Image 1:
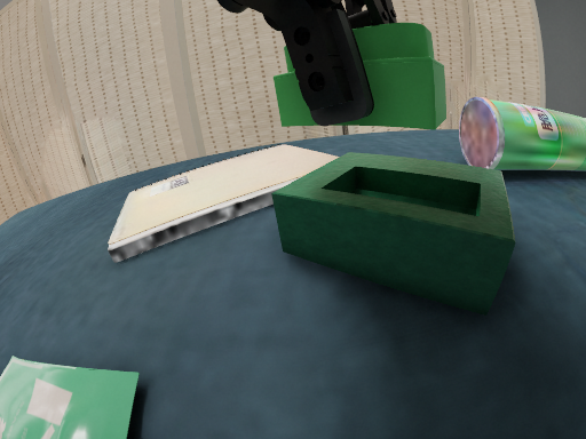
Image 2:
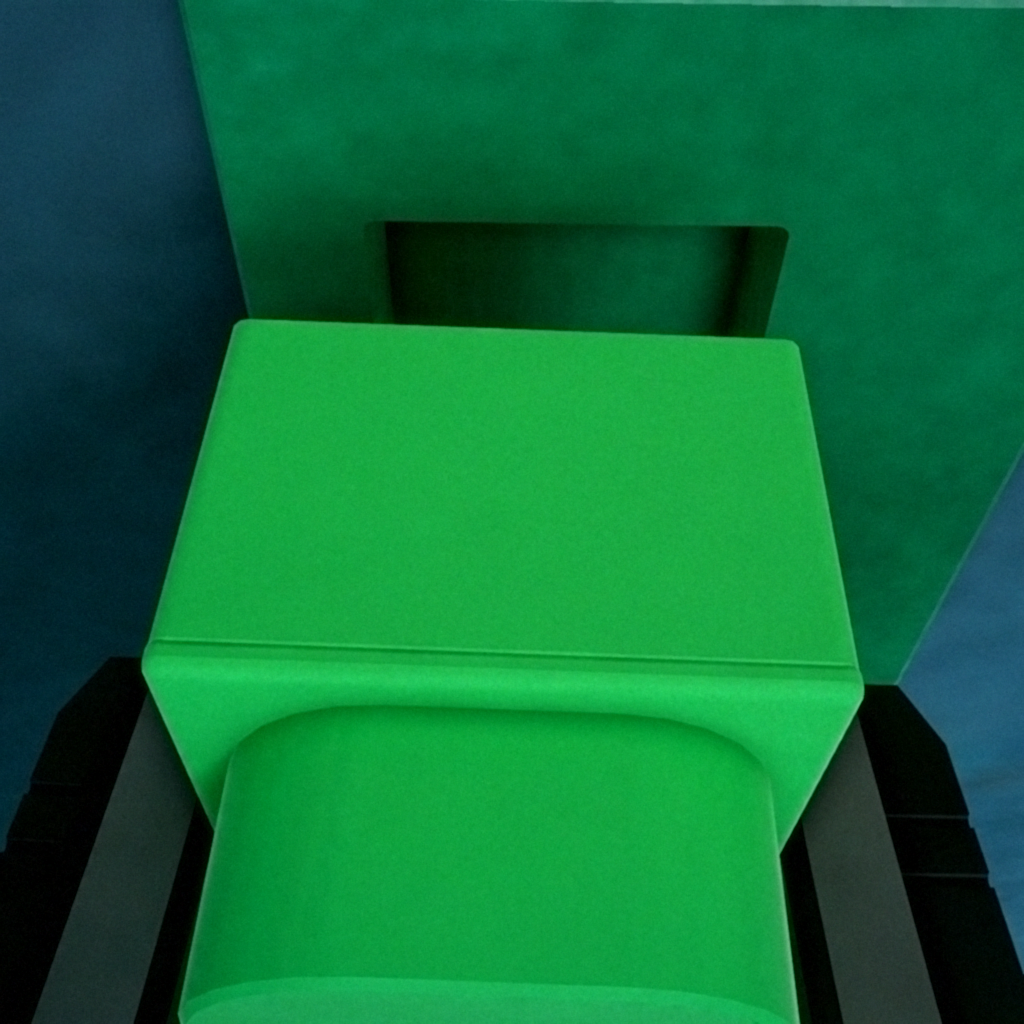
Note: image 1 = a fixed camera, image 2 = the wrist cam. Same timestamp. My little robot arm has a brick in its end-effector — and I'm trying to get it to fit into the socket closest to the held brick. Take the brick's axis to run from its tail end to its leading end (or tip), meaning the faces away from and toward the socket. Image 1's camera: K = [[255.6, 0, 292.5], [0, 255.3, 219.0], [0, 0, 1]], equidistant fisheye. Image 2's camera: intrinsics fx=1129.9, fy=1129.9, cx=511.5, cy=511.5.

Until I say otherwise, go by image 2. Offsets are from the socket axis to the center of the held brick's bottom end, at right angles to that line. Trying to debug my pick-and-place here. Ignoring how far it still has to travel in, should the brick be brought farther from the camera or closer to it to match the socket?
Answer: Farther

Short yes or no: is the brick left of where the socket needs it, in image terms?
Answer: Yes

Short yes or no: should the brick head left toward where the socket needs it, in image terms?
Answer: No
